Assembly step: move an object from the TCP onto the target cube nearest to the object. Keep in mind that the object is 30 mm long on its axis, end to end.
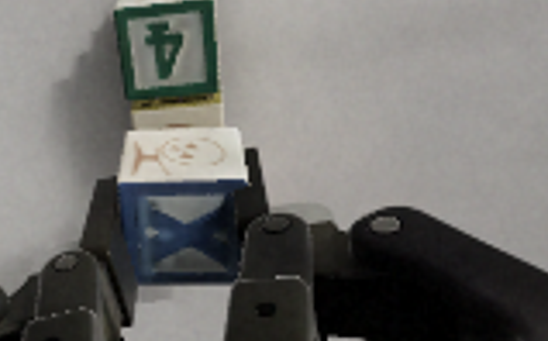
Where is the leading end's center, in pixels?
[183, 176]
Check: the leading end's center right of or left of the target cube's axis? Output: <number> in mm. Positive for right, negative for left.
2.4
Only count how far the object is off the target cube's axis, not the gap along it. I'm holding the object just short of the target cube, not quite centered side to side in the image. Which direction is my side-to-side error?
Rightward.
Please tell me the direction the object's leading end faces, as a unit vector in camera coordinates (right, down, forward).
[0.10, -0.46, 0.88]
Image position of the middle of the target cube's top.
[177, 129]
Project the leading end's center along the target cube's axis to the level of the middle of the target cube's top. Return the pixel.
[185, 129]
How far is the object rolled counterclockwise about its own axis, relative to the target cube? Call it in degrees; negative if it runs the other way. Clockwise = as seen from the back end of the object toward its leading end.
-4
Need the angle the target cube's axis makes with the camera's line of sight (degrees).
23
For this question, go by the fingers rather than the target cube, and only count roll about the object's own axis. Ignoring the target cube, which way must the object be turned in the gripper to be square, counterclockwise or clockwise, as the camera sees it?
It must be turned counterclockwise in the gripper.
